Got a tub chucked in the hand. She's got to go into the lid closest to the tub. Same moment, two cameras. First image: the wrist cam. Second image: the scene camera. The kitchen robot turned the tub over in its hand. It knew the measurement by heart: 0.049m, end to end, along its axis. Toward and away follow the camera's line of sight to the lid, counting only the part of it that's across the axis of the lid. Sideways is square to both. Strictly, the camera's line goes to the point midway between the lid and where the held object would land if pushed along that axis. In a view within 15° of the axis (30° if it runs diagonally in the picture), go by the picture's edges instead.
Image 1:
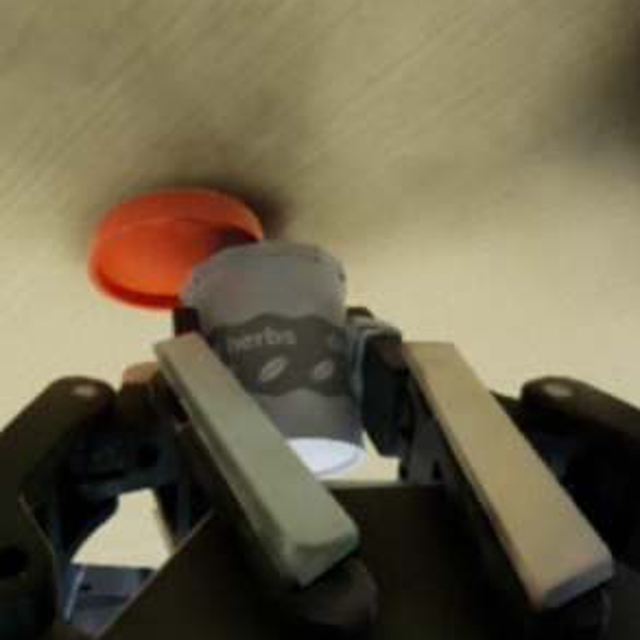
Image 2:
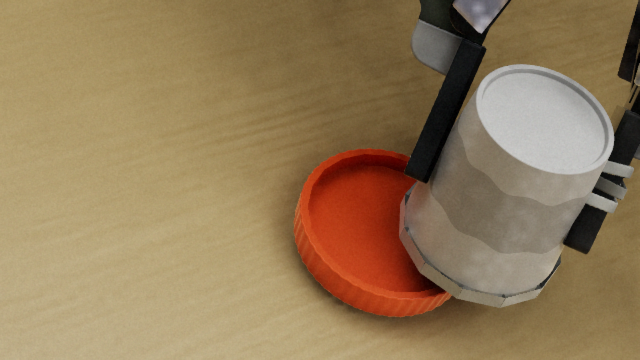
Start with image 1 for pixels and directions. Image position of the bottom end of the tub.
(260, 287)
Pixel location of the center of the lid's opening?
(176, 269)
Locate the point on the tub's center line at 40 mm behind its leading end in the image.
(280, 425)
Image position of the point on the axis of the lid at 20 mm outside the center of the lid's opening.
(181, 332)
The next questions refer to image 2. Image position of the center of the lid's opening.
(390, 221)
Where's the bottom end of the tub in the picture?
(477, 238)
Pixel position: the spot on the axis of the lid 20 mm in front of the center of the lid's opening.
(413, 176)
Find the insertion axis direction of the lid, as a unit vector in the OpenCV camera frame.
[-0.27, 0.61, 0.75]
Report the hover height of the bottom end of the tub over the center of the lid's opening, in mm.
7.4 mm
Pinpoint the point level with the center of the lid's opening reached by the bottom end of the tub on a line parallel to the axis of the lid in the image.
(467, 253)
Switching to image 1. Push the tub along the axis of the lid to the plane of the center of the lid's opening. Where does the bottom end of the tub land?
(257, 264)
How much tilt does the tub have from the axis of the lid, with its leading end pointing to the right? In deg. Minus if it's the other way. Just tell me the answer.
1
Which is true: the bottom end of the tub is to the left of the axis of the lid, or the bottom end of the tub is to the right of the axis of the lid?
Right
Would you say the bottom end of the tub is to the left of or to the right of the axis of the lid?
Right
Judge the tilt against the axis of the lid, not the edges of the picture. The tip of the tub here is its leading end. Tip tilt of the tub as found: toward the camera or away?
As found, the tip is tilted 2° away from the camera.
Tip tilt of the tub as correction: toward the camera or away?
As correction, the tip should be tilted 2° toward the camera.
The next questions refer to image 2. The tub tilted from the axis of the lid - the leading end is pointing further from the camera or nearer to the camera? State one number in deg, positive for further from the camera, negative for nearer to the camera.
-1
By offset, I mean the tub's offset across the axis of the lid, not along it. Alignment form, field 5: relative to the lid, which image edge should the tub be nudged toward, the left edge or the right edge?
Left edge
